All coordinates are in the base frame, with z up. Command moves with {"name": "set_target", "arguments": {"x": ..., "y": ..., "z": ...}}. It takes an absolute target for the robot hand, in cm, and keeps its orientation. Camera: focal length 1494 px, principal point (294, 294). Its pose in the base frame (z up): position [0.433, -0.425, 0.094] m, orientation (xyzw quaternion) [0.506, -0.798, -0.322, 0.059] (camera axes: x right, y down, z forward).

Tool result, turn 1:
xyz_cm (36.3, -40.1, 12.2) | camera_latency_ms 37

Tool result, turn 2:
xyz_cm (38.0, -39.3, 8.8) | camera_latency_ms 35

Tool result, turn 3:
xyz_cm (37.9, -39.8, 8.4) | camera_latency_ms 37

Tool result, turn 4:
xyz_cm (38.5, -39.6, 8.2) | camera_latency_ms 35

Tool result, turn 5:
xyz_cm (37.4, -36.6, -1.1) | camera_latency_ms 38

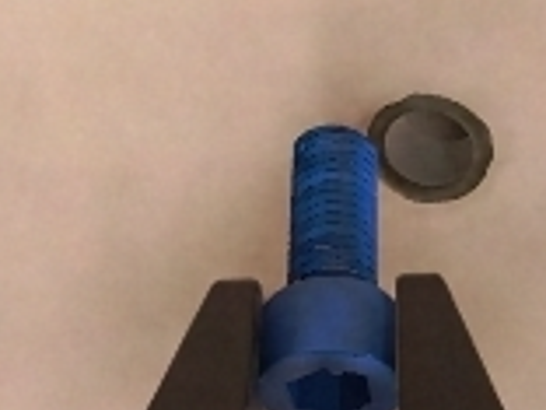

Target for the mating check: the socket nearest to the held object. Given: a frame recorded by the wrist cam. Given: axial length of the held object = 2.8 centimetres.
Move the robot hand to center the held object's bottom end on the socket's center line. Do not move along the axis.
{"name": "set_target", "arguments": {"x": 36.9, "y": -37.3, "z": -1.1}}
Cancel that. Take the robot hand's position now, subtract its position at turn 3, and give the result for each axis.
(-0.5, 3.2, -9.5)
